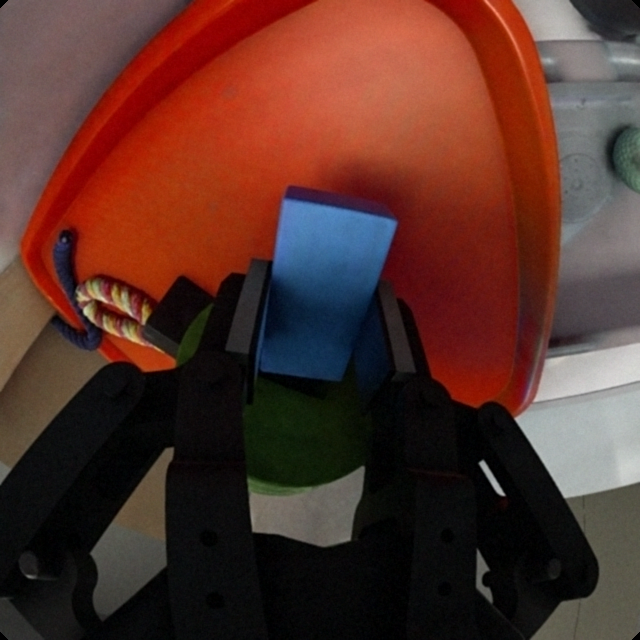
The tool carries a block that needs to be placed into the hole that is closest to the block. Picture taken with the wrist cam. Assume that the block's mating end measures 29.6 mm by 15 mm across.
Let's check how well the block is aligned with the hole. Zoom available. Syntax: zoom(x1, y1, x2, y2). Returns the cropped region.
zoom(120, 100, 460, 440)
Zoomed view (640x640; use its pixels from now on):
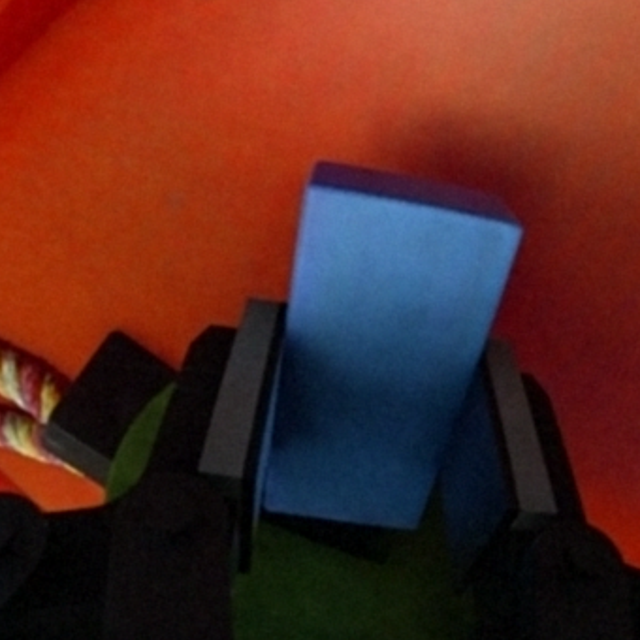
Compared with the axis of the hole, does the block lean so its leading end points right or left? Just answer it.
right
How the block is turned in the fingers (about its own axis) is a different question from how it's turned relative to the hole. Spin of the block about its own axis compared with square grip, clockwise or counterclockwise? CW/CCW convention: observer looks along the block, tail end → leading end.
clockwise
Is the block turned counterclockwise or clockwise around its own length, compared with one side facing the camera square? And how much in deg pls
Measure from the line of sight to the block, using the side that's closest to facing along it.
6.8 deg counterclockwise
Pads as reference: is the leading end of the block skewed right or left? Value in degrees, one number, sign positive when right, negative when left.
0.2
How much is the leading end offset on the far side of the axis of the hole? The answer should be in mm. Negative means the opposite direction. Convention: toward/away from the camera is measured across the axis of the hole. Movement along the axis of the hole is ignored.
-2
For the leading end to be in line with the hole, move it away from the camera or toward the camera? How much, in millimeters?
2 mm away
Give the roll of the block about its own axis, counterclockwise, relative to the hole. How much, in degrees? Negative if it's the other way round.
10.9
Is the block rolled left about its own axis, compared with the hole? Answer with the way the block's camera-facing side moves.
no
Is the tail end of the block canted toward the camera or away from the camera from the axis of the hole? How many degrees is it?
12.8 deg away
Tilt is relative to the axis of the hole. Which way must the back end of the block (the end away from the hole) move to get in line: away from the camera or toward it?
Toward it
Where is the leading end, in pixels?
[341, 495]
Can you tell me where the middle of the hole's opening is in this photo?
[325, 506]
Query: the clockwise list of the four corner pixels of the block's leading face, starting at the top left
[271, 458], [412, 479], [415, 533], [261, 512]
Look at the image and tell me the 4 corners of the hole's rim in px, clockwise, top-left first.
[269, 448], [403, 499], [385, 566], [240, 512]
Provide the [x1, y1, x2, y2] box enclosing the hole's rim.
[240, 448, 403, 566]
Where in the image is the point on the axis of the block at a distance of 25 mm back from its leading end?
[364, 392]
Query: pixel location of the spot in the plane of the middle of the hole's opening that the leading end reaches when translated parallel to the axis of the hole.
[330, 517]
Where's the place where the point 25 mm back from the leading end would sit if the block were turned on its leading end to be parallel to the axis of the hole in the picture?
[375, 421]
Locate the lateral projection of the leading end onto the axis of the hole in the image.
[335, 484]
